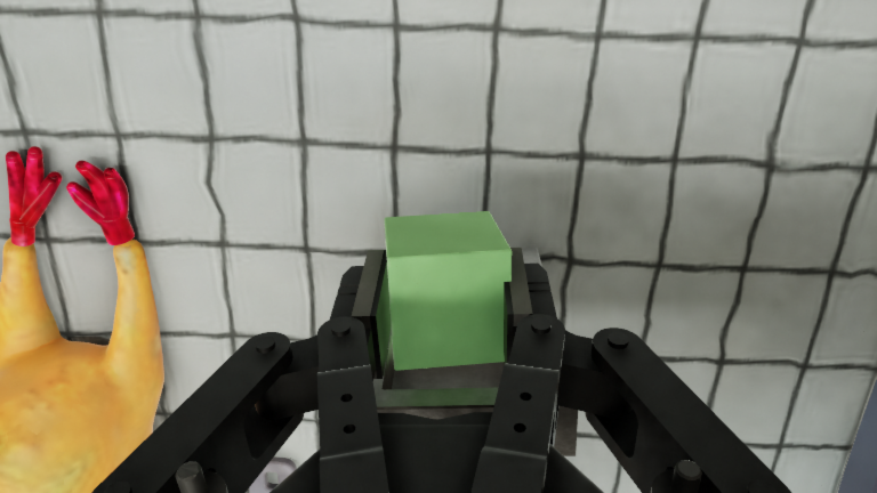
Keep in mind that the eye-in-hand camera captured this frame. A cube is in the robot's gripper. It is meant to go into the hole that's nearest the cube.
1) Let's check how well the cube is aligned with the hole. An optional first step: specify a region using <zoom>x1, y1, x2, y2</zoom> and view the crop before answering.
<zoom>300, 190, 550, 440</zoom>
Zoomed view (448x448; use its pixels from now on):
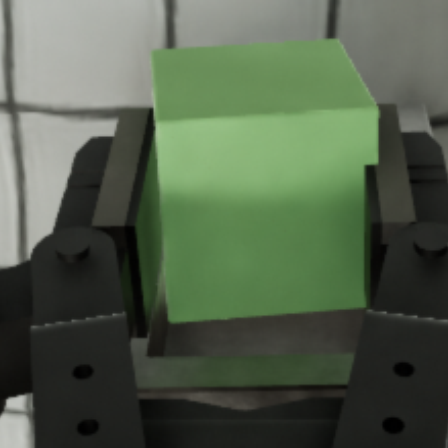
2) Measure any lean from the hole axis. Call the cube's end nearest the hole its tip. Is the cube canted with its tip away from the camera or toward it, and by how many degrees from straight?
Tip toward the camera, 4°
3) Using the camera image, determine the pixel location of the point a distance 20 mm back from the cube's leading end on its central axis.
(258, 160)
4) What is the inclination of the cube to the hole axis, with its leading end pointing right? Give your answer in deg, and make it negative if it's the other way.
-1
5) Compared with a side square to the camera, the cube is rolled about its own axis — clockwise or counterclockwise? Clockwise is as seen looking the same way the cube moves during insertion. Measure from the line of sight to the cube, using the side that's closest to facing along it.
Counterclockwise
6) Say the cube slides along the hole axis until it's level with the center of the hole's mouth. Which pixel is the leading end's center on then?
(263, 299)
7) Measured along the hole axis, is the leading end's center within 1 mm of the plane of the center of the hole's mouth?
No
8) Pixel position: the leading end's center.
(261, 263)
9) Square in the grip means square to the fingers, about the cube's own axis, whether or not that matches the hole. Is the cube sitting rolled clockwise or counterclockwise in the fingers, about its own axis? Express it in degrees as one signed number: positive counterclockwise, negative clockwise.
+8
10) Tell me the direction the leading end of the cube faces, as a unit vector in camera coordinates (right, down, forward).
[0.03, 0.94, 0.35]
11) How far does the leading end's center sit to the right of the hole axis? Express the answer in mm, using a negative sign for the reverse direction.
0
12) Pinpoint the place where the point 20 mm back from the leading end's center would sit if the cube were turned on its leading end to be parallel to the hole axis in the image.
(256, 164)
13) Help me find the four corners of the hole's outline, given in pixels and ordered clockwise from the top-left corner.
(167, 233), (359, 229), (374, 353), (145, 357)
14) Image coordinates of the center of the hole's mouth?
(261, 288)
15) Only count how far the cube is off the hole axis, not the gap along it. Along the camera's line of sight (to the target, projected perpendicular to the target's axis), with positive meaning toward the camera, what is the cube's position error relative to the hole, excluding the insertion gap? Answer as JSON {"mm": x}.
{"mm": 4}
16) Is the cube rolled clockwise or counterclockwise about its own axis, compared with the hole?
Counterclockwise
